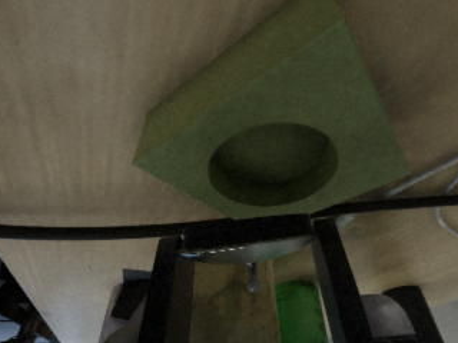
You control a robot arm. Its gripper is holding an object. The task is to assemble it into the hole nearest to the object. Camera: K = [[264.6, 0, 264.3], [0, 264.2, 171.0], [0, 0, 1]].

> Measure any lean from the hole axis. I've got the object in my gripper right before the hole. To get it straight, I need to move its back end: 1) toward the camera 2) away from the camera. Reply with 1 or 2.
1
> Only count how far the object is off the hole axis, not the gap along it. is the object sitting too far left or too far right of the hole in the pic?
too far left
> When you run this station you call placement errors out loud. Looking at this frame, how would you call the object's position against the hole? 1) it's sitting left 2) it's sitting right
1
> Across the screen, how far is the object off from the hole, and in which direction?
12.3 mm to the left
